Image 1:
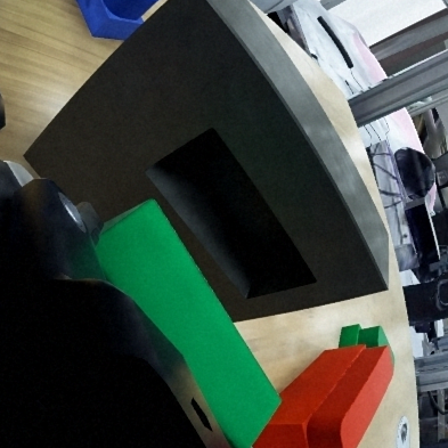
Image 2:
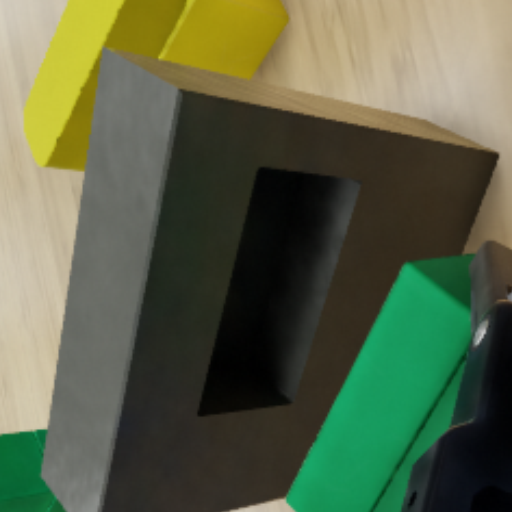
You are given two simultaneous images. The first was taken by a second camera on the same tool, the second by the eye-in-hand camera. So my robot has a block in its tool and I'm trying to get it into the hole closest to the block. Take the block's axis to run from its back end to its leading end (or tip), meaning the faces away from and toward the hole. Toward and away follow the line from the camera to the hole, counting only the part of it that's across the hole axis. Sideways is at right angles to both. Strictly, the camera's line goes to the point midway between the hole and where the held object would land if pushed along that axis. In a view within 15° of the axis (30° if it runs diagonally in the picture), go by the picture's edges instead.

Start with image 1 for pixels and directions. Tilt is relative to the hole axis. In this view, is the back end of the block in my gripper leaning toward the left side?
Yes
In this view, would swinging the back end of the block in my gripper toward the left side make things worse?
Yes
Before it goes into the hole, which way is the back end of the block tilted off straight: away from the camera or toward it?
The back end is tilted 3° away from the camera.
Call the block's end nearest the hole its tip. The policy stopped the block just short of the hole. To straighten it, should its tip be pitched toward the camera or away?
Its tip should be pitched away from the camera.
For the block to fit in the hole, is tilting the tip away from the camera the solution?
Yes
